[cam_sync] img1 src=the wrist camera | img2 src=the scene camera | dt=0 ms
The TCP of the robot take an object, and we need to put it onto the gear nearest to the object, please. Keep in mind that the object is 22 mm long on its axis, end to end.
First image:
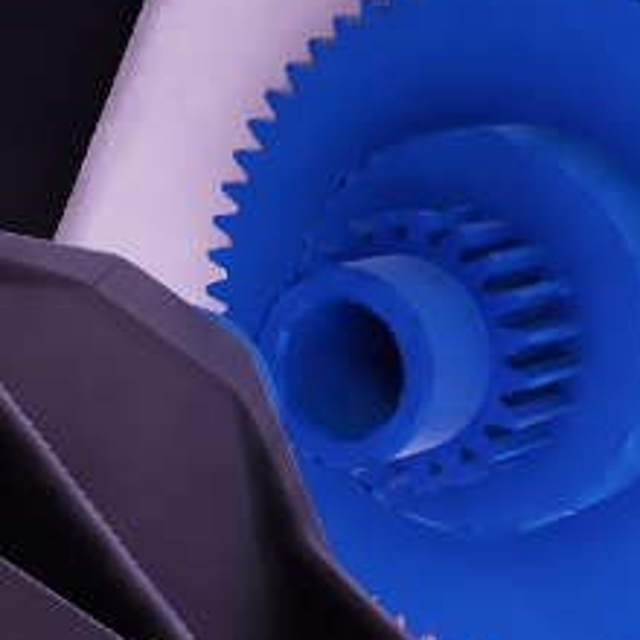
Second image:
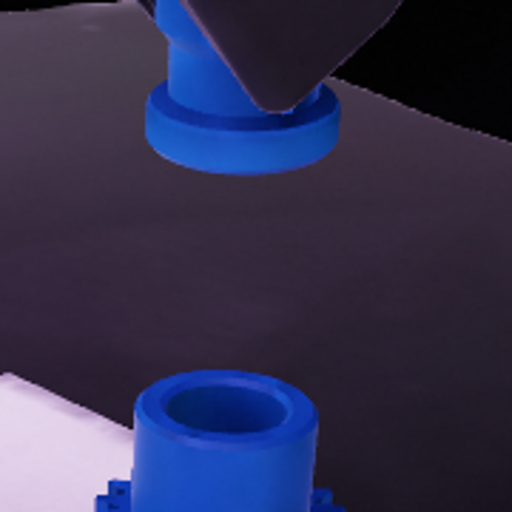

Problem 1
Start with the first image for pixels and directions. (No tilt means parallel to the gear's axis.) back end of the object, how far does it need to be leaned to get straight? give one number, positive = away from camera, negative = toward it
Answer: +6°

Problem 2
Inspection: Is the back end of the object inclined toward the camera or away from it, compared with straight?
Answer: The back end is inclined 6° toward the camera.
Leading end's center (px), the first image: (182, 410)
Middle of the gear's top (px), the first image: (338, 368)
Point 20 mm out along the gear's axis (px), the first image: (198, 404)
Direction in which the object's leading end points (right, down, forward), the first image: [0.43, -0.01, 0.90]
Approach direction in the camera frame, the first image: [0.53, -0.03, 0.85]
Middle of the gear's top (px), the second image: (226, 404)
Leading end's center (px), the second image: (241, 139)
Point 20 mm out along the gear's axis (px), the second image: (241, 168)
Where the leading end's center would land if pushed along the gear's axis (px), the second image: (224, 404)
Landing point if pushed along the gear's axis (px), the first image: (339, 370)

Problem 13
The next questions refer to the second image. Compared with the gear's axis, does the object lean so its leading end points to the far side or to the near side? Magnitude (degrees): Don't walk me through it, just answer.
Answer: 6° to the far side
